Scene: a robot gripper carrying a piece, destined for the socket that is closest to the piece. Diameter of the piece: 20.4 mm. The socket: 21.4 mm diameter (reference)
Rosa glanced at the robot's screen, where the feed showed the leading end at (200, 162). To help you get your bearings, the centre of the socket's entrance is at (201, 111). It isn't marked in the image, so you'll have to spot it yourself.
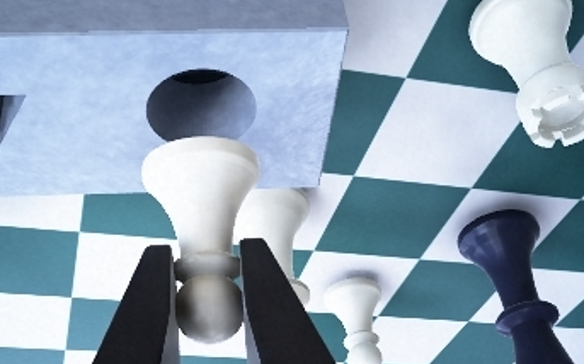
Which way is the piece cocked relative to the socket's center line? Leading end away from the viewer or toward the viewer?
Toward

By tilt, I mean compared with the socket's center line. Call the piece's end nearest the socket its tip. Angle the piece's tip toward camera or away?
away

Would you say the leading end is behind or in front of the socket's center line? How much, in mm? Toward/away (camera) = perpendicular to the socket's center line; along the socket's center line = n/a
4.2 mm in front

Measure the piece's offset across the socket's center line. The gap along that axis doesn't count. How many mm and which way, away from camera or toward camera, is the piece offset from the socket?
4.2 mm toward the camera.

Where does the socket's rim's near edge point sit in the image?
(199, 68)

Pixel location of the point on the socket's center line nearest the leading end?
(205, 178)

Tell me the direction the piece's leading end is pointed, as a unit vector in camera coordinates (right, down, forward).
[-0.07, -0.91, 0.40]

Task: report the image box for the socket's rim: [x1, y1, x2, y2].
[146, 68, 256, 149]

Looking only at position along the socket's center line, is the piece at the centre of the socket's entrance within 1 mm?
No

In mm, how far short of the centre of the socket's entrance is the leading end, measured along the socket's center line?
17.1 mm

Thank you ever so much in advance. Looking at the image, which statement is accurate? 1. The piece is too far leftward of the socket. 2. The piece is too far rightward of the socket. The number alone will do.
1

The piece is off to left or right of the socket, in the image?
Left

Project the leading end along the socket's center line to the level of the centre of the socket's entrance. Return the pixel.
(196, 95)

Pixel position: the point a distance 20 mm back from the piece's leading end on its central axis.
(207, 269)

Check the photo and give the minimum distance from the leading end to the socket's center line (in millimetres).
4.3
